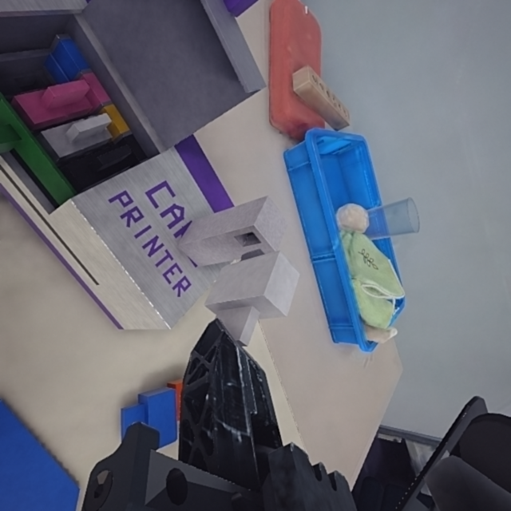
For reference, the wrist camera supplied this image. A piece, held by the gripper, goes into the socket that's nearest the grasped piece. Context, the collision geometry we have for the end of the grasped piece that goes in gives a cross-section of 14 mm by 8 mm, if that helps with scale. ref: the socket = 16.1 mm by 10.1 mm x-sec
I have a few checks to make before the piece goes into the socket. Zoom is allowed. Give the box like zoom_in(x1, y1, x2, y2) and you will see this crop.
zoom_in(180, 200, 310, 330)
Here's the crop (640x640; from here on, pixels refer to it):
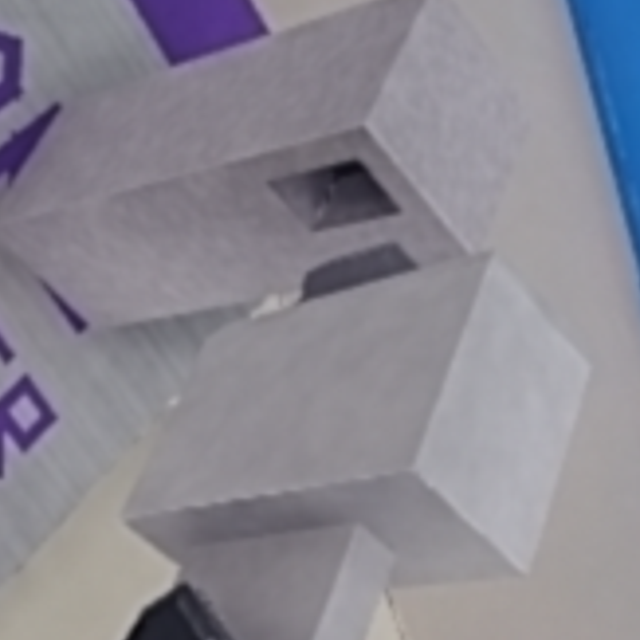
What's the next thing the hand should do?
Roll the piece 4° clockwise, as seen from its rear end. Move the piece 8.0 mm to the left and 5.0 mm away from the viewer. Then push it straight in.
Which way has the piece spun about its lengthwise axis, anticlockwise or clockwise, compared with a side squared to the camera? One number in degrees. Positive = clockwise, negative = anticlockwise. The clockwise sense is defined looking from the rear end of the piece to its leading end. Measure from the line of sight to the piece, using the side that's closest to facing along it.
35
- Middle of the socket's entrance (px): (333, 197)
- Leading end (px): (374, 262)
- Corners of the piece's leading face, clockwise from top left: (321, 256), (395, 233), (429, 268), (354, 289)
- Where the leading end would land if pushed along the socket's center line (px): (401, 202)
